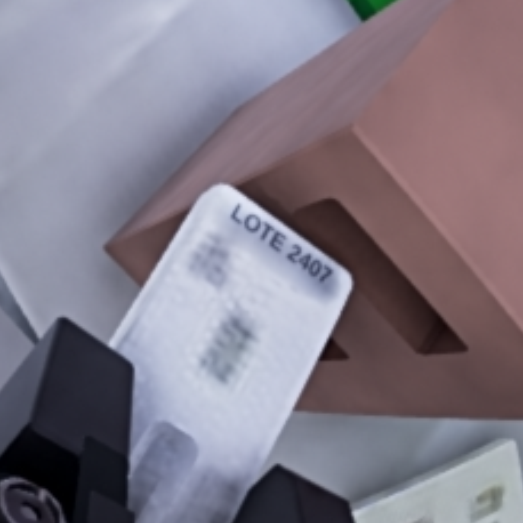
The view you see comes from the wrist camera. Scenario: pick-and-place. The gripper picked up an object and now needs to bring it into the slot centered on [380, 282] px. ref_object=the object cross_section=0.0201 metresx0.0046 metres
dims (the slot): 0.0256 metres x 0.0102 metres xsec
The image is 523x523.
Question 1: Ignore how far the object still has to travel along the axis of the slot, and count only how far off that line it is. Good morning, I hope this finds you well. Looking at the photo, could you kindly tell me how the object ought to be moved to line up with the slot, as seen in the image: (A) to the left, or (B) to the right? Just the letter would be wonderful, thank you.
B
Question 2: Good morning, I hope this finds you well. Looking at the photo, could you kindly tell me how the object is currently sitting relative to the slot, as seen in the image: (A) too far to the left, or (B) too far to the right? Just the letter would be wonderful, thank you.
A
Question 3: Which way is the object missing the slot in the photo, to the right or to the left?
It's missing it to the left.
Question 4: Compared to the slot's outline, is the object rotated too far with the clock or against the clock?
against
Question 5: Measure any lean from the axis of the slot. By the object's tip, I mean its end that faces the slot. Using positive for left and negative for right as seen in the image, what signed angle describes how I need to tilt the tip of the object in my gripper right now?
-10°
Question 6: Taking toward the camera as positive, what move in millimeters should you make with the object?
-1.5 mm
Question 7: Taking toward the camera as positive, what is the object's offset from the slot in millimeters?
1.5 mm
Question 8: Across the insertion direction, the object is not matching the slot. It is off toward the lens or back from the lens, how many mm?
Toward the lens, 1.5 mm.
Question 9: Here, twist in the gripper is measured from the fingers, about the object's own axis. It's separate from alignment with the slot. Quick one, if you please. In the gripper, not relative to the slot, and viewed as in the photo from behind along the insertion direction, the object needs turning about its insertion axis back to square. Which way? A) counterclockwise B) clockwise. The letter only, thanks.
B
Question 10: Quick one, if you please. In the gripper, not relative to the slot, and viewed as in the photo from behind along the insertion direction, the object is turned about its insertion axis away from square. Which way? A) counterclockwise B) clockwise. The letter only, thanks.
A
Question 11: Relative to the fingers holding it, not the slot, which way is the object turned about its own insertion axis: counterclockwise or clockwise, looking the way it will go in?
Counterclockwise
